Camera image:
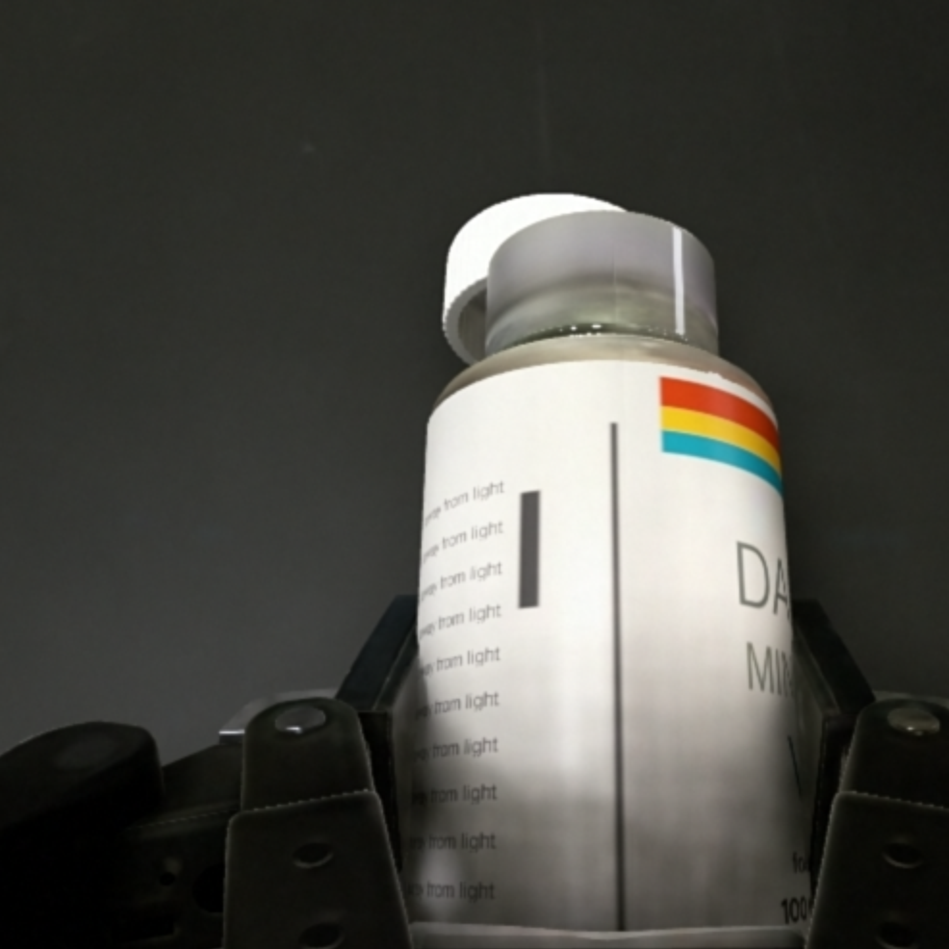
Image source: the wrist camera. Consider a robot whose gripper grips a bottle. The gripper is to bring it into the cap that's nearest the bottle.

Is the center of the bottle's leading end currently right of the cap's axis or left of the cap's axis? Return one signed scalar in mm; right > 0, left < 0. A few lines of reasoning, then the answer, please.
Leading end at [601, 279], cap at [557, 334]
Gap along the axis ≈ 4.2 mm
Pushed straight in, it lands at [601, 257]
Its miss has a component of 42.6 px right
Scale that way ≈ 6.04 px/mm
Offset = 42.6 / 6.04 = 7.1 mm
So: 7.1
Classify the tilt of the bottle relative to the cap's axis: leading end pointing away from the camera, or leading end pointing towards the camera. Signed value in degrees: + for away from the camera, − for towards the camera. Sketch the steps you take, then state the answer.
Leading end at [601, 279]
50 mm back along its center line: [604, 595]
If it were straight, that would be at [602, 586]
The difference has a component of 10.8 px away from the camera
At about 2.42 px/mm, that's 10.8 / 2.42 = 4.5 mm
Its back end leans asin(4.5 / 50) = 5° that way, so its leading end points towards the camera
So: -5
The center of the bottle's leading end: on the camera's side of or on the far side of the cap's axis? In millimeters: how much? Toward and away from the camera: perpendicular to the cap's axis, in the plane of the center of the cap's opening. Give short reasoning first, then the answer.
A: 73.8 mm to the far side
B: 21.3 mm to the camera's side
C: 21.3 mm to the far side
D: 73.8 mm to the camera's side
Leading end at [601, 279], cap at [557, 334]
Gap along the axis ≈ 4.2 mm
Pushed straight in, it lands at [601, 257]
Its miss has a component of 77.6 px towards the camera
Scale that way ≈ 3.64 px/mm
Offset = 77.6 / 3.64 = 21.3 mm
So: B
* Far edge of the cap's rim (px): [559, 386]
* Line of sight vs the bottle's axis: 58 degrees
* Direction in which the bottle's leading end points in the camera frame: [-0.01, -0.95, 0.31]
